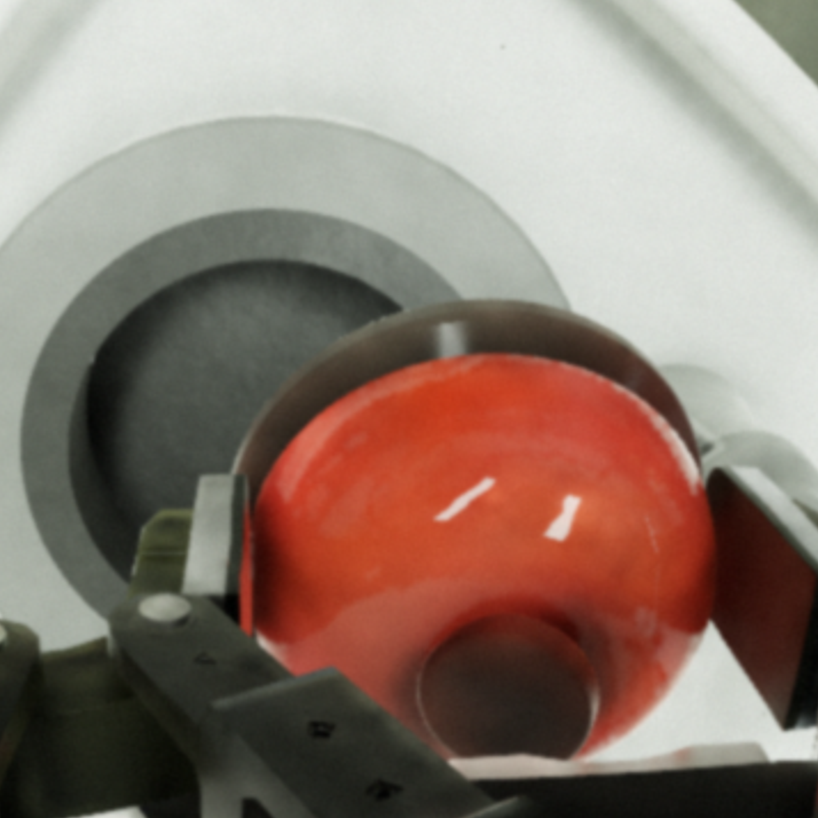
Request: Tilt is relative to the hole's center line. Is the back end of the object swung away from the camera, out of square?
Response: Yes
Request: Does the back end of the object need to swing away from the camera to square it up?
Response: No
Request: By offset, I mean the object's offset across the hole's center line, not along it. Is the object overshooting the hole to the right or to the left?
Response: right
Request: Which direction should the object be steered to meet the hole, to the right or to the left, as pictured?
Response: It should be steered to the left.
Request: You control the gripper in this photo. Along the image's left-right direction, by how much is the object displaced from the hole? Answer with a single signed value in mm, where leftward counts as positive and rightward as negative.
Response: -30 mm
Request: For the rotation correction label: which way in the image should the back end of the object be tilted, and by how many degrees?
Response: Right, 5°
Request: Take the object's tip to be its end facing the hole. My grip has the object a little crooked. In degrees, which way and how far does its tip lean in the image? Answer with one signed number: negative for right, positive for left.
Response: -5°
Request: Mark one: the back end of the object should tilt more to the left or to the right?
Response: right
